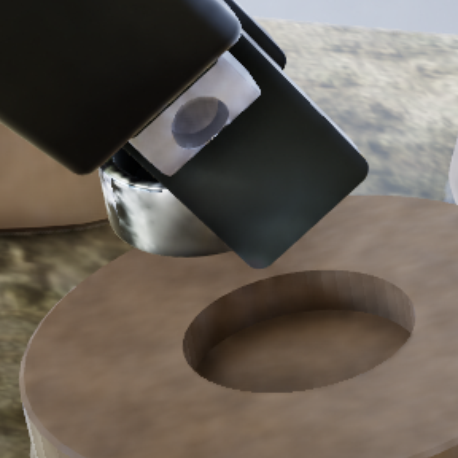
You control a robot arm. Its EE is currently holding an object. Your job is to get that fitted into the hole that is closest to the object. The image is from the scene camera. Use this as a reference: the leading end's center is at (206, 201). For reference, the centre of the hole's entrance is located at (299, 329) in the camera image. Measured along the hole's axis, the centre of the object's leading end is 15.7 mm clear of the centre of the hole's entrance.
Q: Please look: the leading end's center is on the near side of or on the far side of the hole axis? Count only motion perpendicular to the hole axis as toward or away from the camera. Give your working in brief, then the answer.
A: Leading end at (206, 201), hole at (299, 329)
Gap along the axis ≈ 15.7 mm
Pushed straight in, it lands at (224, 296)
Its miss has a component of 45.4 px to the far side
Scale that way ≈ 3.46 px/mm
Offset = 45.4 / 3.46 = 13.1 mm
So: far side
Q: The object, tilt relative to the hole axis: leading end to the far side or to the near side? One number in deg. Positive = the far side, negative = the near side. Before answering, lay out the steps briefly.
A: If it were straight, the object would be seen about 63° from end-on
It's seen about 57° from end-on
Its rear end leans 63 - 57 = 6° to the near side, so its leading end points to the far side
So: +6
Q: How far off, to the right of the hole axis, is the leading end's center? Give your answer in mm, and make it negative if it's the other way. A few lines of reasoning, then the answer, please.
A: Leading end at (206, 201), hole at (299, 329)
Gap along the axis ≈ 15.7 mm
Pushed straight in, it lands at (224, 296)
Its miss has a component of 67.5 px left
Scale that way ≈ 7.0 px/mm
Offset = 67.5 / 7.0 = 9.6 mm
So: -9.6
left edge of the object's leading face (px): (108, 218)
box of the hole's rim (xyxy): [182, 269, 415, 392]
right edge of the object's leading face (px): (304, 184)
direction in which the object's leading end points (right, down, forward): [0.10, 0.79, 0.60]
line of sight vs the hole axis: 60°
